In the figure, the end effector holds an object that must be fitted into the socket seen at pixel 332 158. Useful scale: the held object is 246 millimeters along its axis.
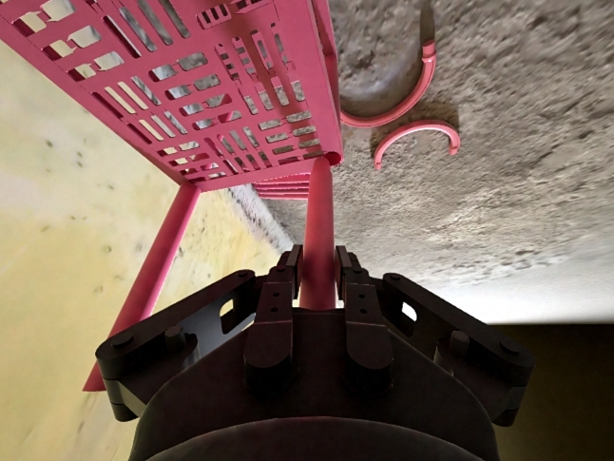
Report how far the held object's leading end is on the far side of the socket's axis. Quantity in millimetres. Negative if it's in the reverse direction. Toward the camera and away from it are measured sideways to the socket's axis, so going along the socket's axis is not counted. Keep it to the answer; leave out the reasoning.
+3

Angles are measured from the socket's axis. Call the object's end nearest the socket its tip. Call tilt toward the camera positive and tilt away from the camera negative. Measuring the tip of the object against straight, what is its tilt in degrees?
-9°

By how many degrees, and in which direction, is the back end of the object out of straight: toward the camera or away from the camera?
9°, toward the camera

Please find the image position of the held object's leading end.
(321, 163)

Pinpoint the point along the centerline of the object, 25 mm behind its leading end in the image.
(321, 177)

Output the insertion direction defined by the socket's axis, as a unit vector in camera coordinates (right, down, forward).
[0.02, -0.85, 0.53]

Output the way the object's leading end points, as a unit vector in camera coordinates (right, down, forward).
[0.02, -0.76, 0.65]

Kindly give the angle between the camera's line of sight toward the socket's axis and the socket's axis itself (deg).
41°

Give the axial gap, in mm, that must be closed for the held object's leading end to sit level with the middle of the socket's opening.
5 mm

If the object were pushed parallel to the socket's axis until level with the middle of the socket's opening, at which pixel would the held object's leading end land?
(321, 160)
